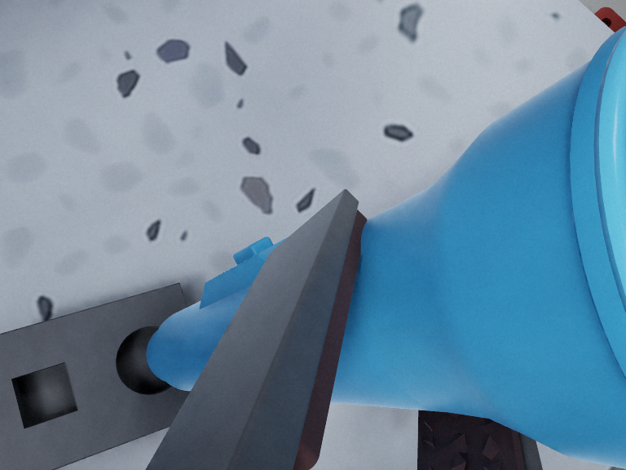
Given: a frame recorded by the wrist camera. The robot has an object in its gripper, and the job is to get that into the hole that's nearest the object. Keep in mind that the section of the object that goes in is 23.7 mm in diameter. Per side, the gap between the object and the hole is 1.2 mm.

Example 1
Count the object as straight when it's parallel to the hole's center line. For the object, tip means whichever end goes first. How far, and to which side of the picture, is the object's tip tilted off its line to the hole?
11° to the left
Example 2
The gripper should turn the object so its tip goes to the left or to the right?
So the tip goes to the right.
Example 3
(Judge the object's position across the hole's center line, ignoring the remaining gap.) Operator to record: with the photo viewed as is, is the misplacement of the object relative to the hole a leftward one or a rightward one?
Rightward
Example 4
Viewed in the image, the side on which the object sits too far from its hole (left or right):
Right
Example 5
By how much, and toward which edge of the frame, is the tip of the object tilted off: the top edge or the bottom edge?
2° toward the bottom edge
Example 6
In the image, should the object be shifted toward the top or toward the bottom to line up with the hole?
Toward the bottom
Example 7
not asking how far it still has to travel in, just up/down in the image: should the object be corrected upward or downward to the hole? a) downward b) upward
a
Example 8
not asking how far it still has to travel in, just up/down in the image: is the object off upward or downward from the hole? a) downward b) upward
b
